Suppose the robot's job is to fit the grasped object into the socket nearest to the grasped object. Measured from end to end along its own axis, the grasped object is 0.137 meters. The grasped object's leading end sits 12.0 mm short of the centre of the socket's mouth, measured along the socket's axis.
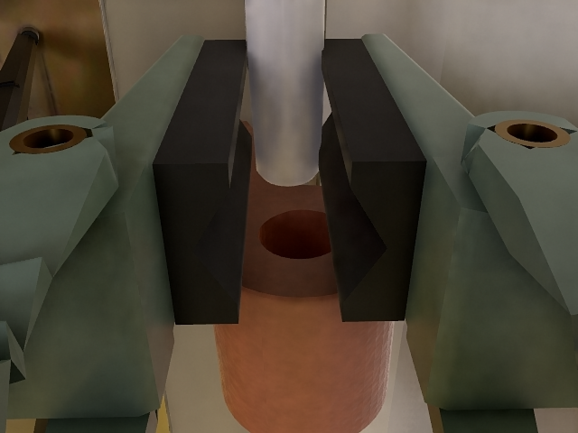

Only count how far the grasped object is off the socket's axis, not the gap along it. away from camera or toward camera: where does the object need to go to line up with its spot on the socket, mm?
toward camera, 3 mm
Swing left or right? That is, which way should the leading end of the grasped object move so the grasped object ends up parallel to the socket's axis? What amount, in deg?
0.4° right
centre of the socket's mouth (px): x=301, y=232
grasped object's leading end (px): x=288, y=173
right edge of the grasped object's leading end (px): x=320, y=173
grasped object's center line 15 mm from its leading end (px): x=286, y=98
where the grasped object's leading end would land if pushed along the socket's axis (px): x=290, y=225
